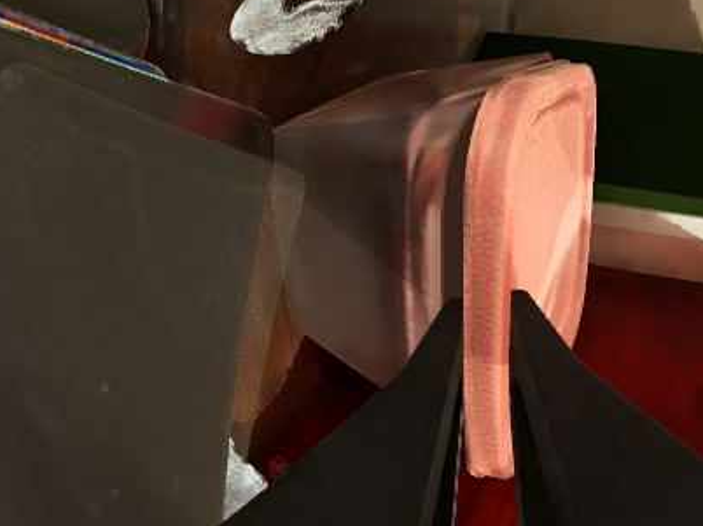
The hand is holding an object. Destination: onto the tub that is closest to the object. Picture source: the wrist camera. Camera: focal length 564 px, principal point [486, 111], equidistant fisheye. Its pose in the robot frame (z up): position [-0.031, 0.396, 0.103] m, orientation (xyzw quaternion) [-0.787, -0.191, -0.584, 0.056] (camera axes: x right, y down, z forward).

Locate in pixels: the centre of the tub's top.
[508, 230]
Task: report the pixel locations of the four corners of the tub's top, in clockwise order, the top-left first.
[439, 130], [558, 41], [539, 275], [443, 457]
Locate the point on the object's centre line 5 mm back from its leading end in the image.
[549, 251]
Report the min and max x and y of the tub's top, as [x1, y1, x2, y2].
[439, 41, 558, 457]
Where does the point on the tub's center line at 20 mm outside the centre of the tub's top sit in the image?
[573, 243]
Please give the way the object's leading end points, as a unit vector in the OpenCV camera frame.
[-0.94, -0.06, 0.33]
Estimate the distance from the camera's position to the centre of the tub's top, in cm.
17.1 cm
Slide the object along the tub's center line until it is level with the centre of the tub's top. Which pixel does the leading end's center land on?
[501, 242]
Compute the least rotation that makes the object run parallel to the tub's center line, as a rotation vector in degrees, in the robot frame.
[4, 2, 0]
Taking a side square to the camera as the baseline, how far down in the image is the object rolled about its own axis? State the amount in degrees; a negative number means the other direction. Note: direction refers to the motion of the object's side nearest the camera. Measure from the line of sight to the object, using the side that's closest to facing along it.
23
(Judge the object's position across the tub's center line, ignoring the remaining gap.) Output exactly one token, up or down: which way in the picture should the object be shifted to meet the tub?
up
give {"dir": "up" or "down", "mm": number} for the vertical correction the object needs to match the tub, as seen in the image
{"dir": "up", "mm": 4.0}
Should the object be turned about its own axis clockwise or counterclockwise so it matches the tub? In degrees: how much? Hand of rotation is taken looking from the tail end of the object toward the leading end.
8 degrees counterclockwise
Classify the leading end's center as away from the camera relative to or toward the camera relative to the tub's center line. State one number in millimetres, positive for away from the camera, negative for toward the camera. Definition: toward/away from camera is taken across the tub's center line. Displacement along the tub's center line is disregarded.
-5.2
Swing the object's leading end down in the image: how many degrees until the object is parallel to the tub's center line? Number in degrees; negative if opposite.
-4
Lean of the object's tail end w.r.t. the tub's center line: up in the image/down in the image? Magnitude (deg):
4 degrees up
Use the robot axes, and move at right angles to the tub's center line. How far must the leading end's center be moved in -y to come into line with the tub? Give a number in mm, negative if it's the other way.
-4.5
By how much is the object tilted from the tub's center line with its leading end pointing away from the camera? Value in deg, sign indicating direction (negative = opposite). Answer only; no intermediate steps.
2
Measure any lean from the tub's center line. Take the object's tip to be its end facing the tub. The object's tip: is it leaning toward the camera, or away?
away
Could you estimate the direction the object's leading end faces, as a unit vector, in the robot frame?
[0.04, -0.06, -1.00]
